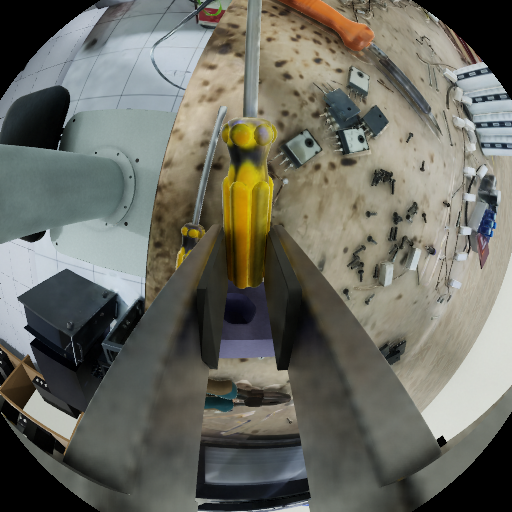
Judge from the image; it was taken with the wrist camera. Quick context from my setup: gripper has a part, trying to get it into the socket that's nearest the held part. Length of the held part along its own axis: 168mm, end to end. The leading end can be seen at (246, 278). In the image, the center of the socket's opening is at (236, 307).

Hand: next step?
Swing the part's rear end 13 deg right and 3 deg away from the camera, pivoting on its leading end. Move the part 10.3 mm toward the camera. Then slide it straight in.
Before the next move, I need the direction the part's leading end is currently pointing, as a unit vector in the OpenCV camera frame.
[-0.04, 0.79, 0.61]
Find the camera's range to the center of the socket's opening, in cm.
10.1 cm
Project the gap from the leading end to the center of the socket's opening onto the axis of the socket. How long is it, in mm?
10.8 mm
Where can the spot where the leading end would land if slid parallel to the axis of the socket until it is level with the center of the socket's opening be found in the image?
(241, 293)
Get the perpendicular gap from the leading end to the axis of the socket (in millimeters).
10.3
